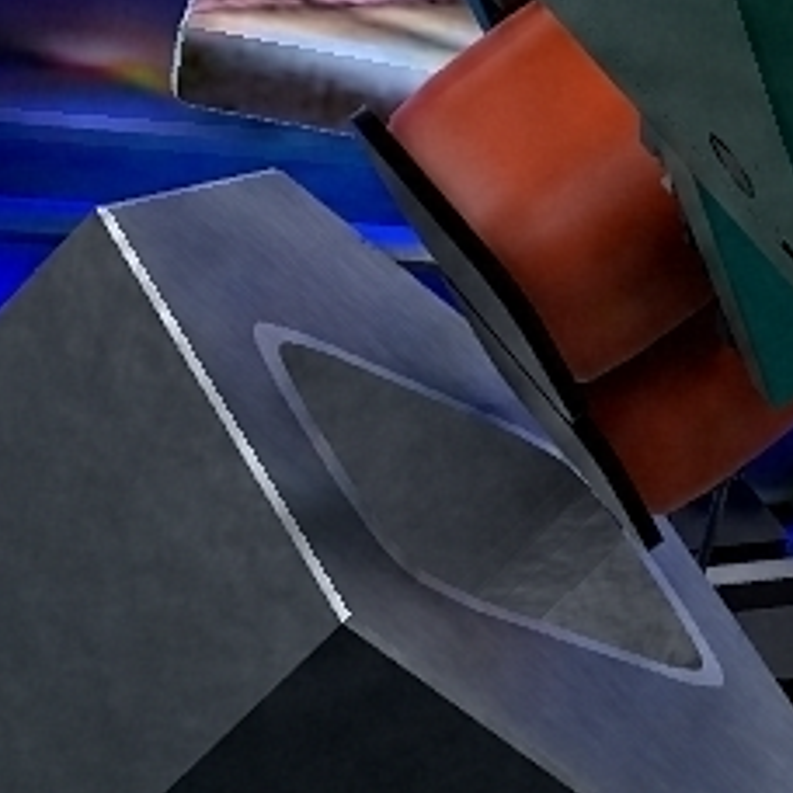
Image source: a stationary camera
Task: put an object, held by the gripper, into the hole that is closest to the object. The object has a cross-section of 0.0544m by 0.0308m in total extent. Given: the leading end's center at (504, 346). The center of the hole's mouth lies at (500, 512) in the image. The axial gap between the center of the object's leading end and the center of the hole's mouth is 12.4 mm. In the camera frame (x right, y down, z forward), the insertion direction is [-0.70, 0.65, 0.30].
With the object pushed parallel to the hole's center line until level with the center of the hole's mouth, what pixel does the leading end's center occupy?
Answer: (415, 433)
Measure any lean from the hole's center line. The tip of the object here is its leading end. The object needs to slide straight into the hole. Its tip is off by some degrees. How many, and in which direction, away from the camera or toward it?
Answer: 19.8 degrees, toward the camera.
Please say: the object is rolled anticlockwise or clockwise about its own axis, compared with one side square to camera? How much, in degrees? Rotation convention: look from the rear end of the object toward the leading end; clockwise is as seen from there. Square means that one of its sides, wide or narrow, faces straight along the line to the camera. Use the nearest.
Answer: clockwise, 34.2°
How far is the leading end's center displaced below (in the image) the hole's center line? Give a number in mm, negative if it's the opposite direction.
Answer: -11.2
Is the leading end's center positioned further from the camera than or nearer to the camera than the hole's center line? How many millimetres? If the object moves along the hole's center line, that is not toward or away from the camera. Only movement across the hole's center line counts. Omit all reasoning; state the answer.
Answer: nearer, 2.2 mm
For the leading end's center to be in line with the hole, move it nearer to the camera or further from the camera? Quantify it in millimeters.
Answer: further, 2.2 mm
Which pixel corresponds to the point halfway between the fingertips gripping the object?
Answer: (744, 179)
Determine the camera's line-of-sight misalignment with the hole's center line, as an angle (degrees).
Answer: 72.6°
